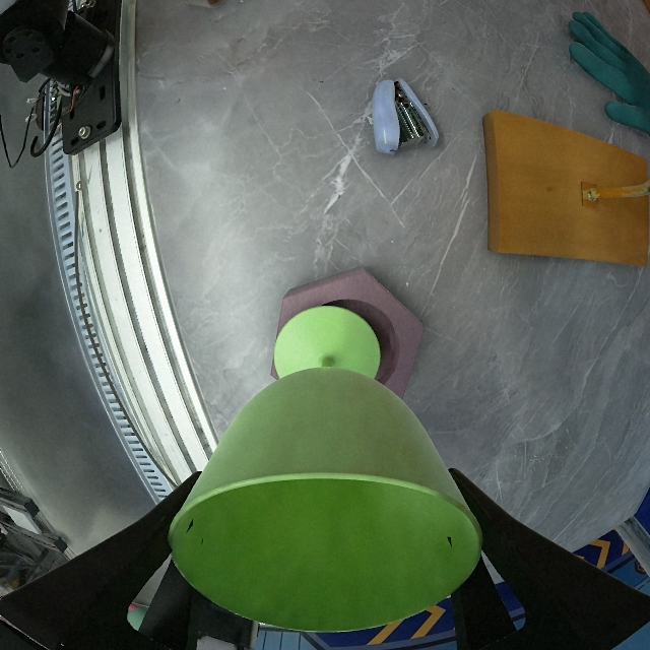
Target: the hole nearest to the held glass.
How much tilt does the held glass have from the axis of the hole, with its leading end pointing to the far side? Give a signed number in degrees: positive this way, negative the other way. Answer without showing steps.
+1
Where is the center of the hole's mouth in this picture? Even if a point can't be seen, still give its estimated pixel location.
[346, 352]
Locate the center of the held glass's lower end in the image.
[327, 357]
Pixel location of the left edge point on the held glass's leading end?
[274, 359]
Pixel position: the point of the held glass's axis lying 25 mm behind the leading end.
[326, 372]
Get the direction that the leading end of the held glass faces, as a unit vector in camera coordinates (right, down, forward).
[0.01, -0.26, 0.96]
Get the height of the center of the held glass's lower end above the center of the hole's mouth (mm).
7.5 mm
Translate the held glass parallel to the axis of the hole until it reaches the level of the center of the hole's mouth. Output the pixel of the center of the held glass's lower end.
[327, 354]
